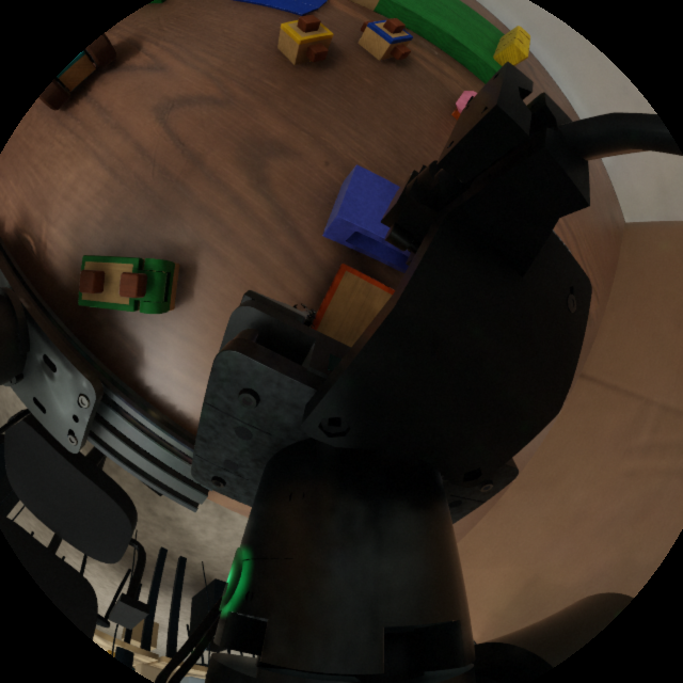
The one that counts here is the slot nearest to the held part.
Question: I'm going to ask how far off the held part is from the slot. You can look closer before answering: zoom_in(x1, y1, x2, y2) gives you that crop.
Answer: zoom_in(310, 190, 470, 350)
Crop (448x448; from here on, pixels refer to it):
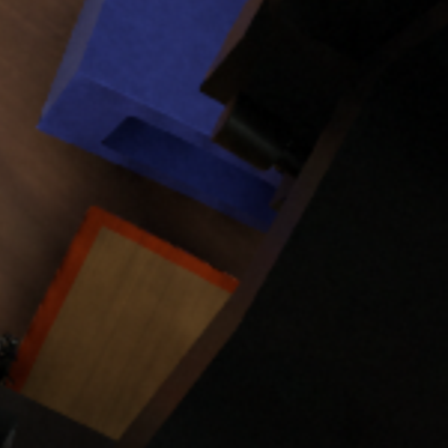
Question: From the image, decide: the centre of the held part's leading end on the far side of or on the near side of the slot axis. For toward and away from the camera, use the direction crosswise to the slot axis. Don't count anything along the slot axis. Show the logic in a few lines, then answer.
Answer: Leading end at (210, 276), slot at (239, 189)
Gap along the axis ≈ 20.4 mm
Pushed straight in, it lands at (229, 200)
Its miss has a component of 13.2 px to the far side
Scale that way ≈ 1.93 px/mm
Offset = 13.2 / 1.93 = 6.8 mm
=> Far side
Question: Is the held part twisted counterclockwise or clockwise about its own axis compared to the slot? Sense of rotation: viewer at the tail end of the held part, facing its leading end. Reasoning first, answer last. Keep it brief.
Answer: Across its leading end, its midline runs from (86, 212) to (323, 340)
Matched to the slot, that would run from (92, 206) to (312, 342)
So it's rolled about 10° counterclockwise
=> Counterclockwise
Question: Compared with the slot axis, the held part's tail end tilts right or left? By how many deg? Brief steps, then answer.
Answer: Leading end at (210, 276)
20 mm back along its center line: (175, 353)
If it were straight, that would be at (188, 358)
The difference has a component of 13.8 px left
At about 4.48 px/mm, that's 13.8 / 4.48 = 3.1 mm
Its tail end leans asin(3.1 / 20) = 9° that way, so its leading end points right
=> 9° left
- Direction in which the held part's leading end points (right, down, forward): [0.42, -0.90, 0.11]
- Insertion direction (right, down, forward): [0.28, -0.95, 0.13]
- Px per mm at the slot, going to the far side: 2.0
